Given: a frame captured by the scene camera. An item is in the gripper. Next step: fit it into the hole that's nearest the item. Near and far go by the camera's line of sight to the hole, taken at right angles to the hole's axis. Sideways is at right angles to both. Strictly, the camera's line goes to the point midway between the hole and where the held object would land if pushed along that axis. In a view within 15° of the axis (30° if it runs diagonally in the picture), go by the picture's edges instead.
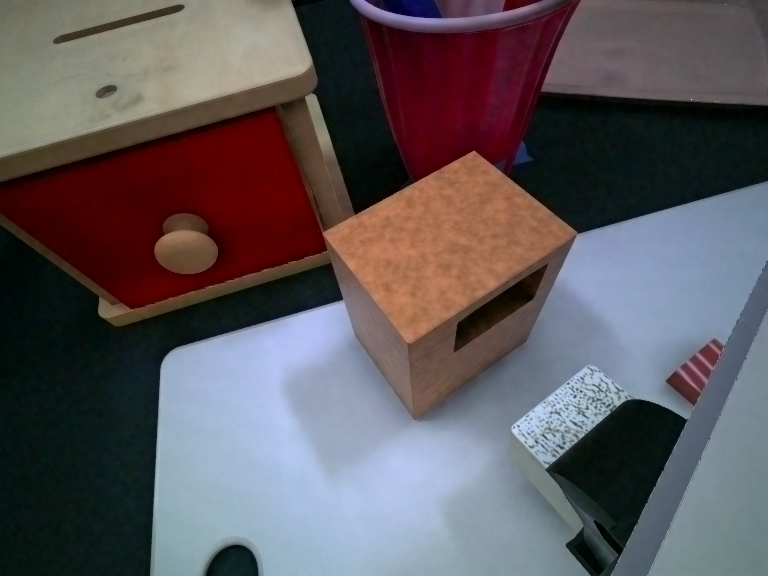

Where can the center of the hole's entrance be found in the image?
(499, 309)
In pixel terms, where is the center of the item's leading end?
(546, 408)
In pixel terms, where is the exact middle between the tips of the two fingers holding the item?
(648, 521)
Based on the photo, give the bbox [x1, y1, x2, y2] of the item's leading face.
[504, 361, 590, 452]
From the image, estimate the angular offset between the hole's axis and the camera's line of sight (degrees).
73°
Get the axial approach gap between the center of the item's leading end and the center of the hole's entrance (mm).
30.6 mm
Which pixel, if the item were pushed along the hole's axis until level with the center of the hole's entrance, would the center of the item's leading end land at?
(485, 339)
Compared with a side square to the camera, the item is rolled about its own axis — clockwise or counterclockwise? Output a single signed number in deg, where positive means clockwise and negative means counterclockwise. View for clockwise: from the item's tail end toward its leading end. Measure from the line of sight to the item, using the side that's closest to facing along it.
+23
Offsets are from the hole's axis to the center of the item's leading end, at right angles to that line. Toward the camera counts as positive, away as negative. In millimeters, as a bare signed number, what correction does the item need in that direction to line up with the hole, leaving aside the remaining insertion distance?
16.6
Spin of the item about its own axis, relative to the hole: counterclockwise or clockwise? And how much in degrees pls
clockwise, 1°
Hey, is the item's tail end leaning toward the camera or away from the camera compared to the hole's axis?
toward
